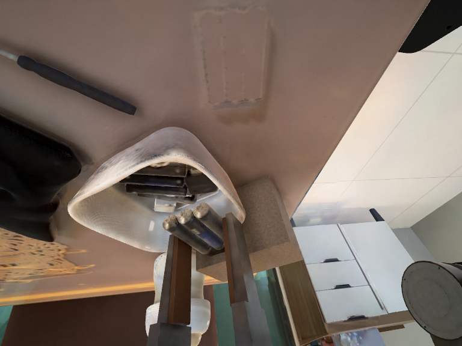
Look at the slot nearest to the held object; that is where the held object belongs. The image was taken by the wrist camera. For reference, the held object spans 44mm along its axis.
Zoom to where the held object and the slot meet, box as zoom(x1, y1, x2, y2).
zoom(160, 190, 290, 320)
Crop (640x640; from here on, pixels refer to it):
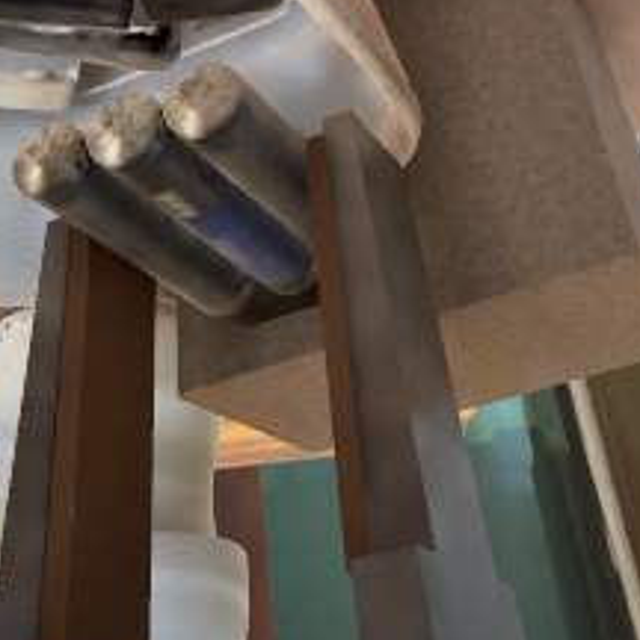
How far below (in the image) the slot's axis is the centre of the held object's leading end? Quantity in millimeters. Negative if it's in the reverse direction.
0
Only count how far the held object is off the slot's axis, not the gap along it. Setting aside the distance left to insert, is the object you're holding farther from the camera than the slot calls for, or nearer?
Nearer
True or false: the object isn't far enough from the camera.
True
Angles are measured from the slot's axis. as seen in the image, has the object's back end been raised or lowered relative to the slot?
it's been raised.
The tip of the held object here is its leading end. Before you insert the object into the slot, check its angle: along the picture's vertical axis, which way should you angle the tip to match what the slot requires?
Up
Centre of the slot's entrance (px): (311, 271)
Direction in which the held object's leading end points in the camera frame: [0.43, 0.60, 0.68]
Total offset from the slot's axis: 6 mm
